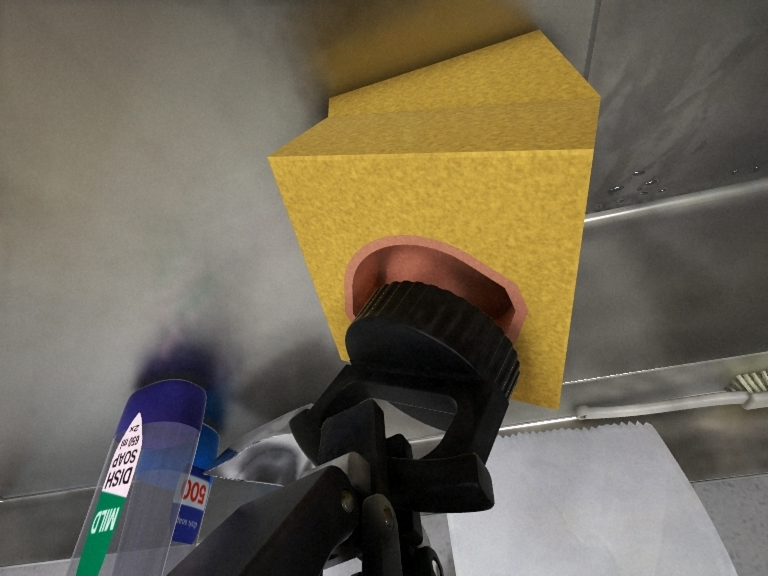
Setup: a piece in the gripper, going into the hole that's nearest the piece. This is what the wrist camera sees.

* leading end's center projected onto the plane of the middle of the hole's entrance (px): [444, 330]
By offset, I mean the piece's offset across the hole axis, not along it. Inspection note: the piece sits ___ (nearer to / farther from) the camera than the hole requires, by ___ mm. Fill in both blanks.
Farther from, 5 mm
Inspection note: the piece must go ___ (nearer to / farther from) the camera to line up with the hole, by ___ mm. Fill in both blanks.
Nearer to, 5 mm
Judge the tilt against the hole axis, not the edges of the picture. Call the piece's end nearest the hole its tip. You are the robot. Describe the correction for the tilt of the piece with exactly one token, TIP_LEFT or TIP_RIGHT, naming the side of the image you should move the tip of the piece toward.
TIP_LEFT
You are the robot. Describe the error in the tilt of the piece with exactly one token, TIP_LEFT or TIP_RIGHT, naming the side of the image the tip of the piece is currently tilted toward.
TIP_RIGHT
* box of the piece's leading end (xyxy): [369, 279, 520, 396]
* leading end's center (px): [438, 342]
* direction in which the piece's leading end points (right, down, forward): [0.51, -0.65, 0.57]
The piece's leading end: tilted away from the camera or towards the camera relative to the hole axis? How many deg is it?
7° towards
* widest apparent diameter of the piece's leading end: 168 px
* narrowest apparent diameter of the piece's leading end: 90 px
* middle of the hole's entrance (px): [424, 312]
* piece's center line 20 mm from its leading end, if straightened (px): [422, 378]
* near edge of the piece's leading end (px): [462, 295]
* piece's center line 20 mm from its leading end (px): [416, 379]
